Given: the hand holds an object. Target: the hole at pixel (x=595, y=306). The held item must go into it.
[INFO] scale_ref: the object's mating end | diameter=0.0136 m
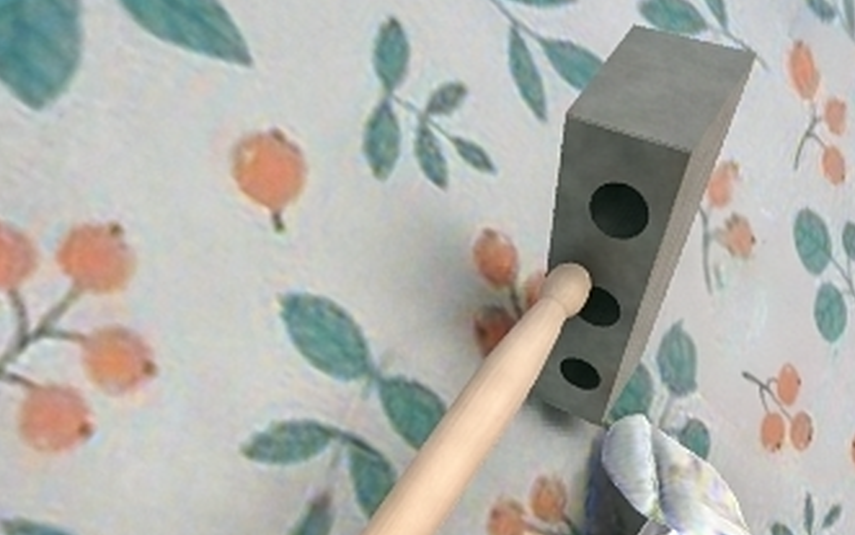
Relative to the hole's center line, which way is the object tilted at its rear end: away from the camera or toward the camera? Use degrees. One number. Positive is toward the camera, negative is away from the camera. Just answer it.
-2
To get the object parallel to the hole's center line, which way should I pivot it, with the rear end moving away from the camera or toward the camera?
Toward
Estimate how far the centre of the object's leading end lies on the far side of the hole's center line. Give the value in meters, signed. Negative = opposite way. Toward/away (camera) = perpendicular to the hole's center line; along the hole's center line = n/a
-0.009
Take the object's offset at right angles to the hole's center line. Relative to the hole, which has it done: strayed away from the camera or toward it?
toward
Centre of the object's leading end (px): [578, 270]
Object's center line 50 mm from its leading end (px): [491, 399]
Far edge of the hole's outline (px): [585, 321]
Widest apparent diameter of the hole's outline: 52 px
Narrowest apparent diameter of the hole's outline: 37 px
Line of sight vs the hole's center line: 50°
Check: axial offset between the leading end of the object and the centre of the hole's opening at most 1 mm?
Yes
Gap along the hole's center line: 0.000 m
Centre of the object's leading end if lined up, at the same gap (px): [595, 307]
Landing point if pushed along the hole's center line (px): [579, 270]
